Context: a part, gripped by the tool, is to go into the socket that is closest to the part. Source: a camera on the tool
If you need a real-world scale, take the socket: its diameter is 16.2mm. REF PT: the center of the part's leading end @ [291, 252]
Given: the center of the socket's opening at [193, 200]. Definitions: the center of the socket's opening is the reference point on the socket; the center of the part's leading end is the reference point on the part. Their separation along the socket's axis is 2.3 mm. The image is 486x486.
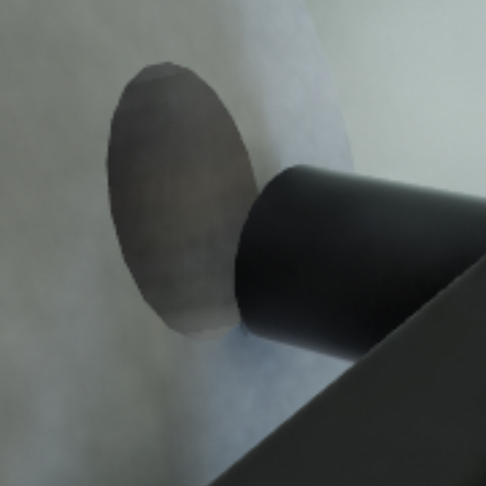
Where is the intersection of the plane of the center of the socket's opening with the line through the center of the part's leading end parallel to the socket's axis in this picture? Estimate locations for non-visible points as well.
[258, 258]
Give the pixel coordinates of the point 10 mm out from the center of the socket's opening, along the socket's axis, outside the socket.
[352, 169]
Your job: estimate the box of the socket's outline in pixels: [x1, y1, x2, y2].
[106, 63, 262, 341]
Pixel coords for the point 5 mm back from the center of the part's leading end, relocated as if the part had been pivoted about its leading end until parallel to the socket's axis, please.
[364, 240]
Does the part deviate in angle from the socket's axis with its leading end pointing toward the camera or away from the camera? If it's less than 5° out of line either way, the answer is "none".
Away
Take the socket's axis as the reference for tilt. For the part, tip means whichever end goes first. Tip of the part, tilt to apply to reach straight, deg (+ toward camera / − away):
10°
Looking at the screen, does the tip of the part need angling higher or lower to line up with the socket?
Lower
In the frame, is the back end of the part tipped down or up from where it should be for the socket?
down
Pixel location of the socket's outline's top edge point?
[169, 61]
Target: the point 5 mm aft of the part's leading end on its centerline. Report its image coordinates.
[358, 267]
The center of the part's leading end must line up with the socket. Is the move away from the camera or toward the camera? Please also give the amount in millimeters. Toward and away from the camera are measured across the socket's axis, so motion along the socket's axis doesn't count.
Toward, 7 mm
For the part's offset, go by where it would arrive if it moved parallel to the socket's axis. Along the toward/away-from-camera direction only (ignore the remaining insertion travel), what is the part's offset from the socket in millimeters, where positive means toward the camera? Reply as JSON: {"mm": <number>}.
{"mm": -7}
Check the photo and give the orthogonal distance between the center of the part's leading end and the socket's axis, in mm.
8 mm
